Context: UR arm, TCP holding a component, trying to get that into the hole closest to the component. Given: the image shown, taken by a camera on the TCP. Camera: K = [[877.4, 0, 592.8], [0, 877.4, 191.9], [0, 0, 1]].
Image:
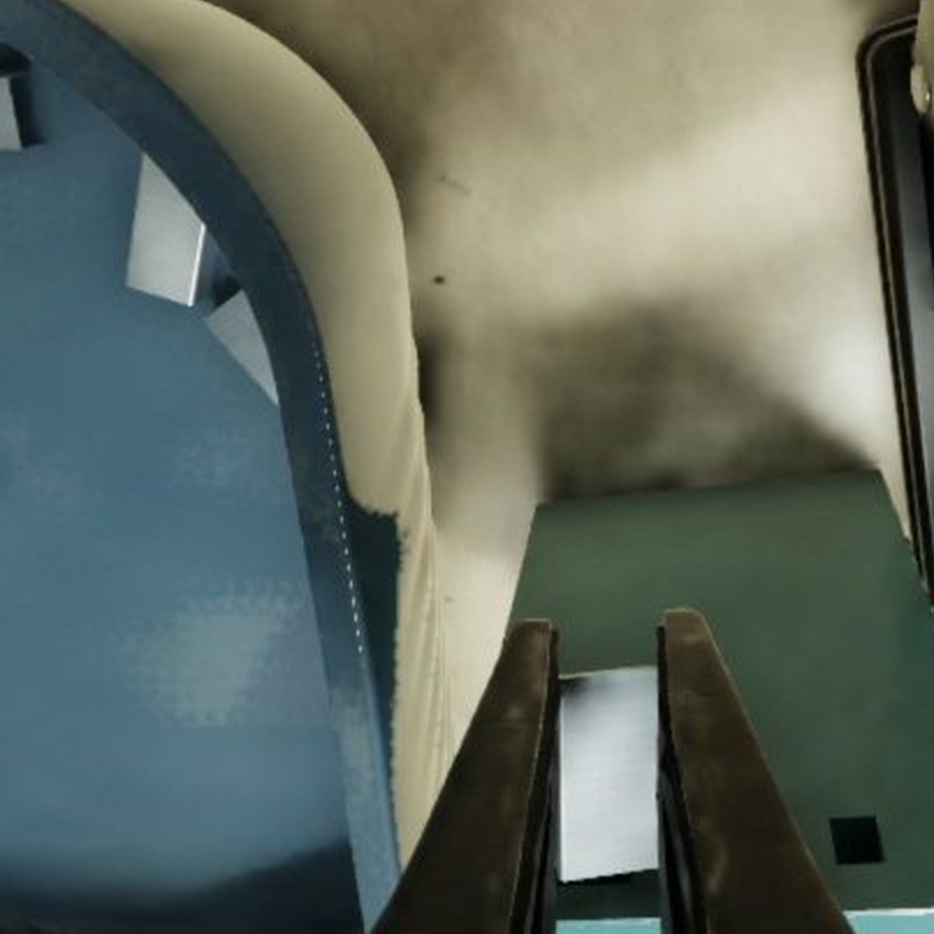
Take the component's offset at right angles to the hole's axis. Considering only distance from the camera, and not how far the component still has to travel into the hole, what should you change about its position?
Move it farther from the camera
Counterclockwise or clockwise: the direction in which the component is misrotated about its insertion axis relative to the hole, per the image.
counterclockwise
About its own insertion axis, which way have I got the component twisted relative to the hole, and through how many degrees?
Counterclockwise, through 13.8 degrees.
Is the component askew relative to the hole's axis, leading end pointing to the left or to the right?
Left
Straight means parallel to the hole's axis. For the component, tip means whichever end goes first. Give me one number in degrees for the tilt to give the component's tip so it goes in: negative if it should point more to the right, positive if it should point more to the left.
-10.3°
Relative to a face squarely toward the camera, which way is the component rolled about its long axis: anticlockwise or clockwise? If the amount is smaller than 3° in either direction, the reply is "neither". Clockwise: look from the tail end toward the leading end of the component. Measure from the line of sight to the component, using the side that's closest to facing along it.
Anticlockwise
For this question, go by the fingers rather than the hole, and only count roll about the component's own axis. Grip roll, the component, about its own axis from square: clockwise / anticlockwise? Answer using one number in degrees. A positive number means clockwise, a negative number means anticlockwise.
-8.8
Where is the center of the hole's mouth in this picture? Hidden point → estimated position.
(574, 852)
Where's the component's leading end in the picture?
(611, 847)
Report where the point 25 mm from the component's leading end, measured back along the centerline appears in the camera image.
(611, 662)
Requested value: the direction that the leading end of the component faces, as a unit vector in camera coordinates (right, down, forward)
[0.01, 0.97, 0.24]
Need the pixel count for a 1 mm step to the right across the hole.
8.7
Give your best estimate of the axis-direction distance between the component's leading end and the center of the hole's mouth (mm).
3.1 mm
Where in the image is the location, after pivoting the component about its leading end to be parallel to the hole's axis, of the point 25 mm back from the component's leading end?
(570, 671)
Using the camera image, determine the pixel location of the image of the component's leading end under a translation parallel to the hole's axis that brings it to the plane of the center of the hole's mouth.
(616, 867)
